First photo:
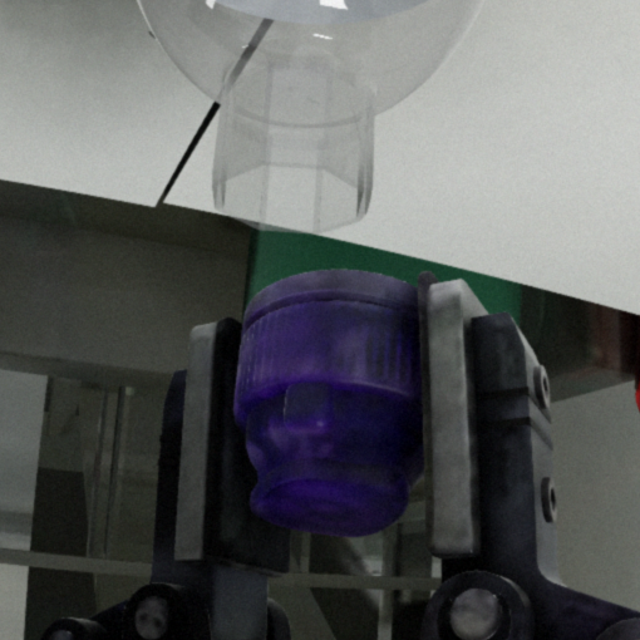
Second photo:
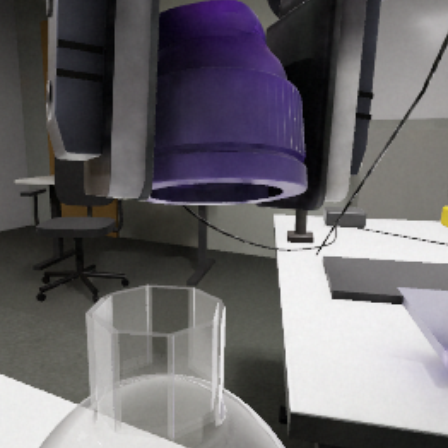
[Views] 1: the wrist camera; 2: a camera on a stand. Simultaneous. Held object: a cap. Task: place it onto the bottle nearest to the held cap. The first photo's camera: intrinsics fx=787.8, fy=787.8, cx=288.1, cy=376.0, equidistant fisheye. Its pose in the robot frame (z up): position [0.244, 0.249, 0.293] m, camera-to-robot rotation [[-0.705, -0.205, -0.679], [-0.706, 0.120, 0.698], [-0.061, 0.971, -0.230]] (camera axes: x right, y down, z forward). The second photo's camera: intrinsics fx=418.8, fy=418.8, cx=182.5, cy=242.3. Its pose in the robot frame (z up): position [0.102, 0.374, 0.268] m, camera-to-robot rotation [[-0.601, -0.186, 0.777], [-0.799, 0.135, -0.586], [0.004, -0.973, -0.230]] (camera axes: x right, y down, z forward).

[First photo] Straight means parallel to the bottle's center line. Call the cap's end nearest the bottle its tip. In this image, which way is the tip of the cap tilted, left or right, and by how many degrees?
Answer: Right, 3 degrees
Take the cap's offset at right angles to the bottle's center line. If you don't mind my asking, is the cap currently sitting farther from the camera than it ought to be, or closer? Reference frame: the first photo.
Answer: closer
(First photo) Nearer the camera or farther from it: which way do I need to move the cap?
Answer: Farther from it.
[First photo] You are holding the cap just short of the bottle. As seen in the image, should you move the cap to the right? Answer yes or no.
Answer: No
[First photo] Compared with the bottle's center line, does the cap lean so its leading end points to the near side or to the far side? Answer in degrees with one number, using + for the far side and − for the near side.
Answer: 15
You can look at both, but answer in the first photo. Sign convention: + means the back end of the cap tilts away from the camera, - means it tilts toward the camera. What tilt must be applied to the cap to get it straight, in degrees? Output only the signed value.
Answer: +15
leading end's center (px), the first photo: [350, 331]
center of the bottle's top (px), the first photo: [289, 201]
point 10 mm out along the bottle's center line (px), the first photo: [285, 258]
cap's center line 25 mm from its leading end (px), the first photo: [336, 487]
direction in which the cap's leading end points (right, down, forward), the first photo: [0.11, -0.88, 0.46]
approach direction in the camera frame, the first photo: [0.06, -0.97, 0.23]
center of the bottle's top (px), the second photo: [156, 306]
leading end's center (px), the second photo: [213, 195]
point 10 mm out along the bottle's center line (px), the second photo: [156, 256]
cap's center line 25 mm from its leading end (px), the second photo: [212, 57]
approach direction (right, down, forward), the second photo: [0.00, 0.97, 0.23]
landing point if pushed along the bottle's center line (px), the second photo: [211, 307]
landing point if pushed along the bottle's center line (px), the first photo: [354, 202]
